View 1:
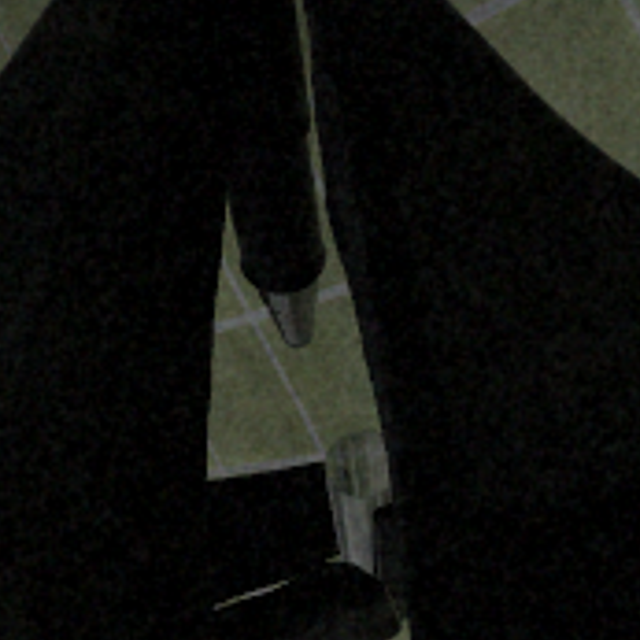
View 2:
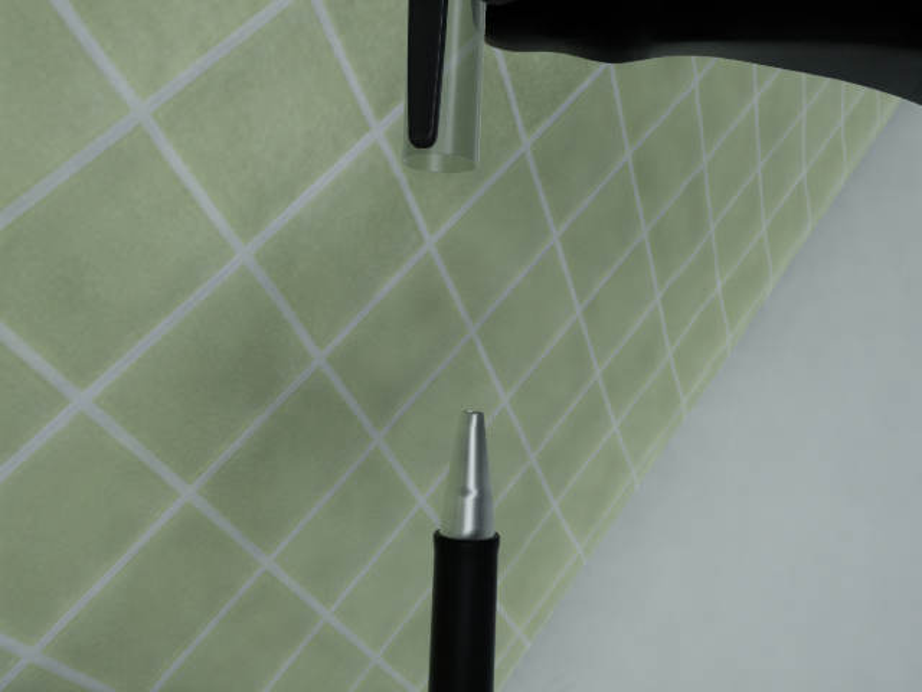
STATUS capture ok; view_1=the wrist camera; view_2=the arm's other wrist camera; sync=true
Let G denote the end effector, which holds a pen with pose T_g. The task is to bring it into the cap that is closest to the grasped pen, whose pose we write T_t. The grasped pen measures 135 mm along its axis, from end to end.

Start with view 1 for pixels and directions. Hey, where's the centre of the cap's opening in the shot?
(363, 463)

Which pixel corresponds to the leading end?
(298, 337)

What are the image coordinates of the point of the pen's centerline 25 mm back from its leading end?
(273, 202)

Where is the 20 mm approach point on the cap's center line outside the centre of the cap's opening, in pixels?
(355, 388)

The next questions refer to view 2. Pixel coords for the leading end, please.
(471, 411)

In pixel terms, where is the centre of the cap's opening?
(440, 164)

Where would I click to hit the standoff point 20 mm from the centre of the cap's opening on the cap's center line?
(432, 323)

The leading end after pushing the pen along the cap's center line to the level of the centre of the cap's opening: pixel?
(482, 168)

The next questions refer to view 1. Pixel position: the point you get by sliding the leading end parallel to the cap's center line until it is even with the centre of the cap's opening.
(319, 460)

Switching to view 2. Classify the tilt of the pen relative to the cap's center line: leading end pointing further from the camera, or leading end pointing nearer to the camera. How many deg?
0°

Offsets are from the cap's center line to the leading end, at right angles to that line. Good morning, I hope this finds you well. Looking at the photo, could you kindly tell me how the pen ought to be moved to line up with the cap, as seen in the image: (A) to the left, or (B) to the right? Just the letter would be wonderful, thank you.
A

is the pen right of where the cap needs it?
yes

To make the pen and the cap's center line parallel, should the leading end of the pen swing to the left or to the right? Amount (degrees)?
0°

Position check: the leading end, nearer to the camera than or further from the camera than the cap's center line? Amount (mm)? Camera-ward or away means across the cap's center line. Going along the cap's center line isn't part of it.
1.1 mm further
